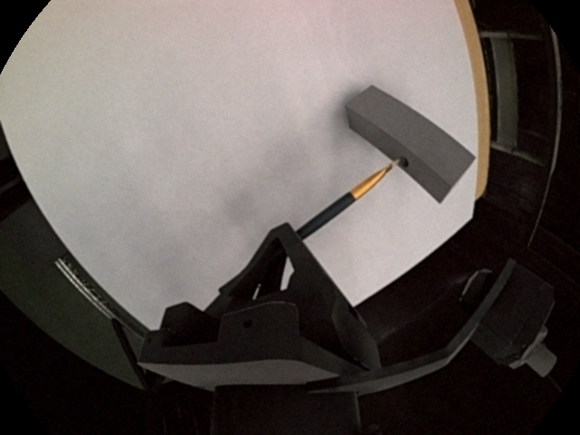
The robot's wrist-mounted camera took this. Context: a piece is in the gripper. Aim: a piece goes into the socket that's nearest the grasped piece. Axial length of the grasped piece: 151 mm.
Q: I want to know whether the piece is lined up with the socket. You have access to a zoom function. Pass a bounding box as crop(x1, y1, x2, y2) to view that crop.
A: crop(340, 100, 440, 200)
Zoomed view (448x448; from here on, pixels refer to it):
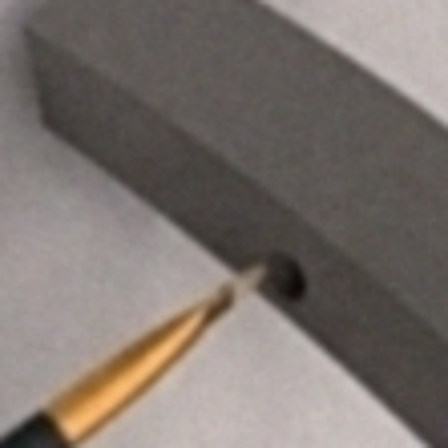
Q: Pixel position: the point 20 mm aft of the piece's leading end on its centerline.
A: [171, 340]
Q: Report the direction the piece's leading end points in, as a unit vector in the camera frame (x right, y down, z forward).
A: [0.80, -0.59, -0.06]
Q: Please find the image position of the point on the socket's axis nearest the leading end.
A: [278, 283]
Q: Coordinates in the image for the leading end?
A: [265, 268]
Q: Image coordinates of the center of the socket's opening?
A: [285, 276]
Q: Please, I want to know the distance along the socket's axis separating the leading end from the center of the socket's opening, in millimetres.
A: 2
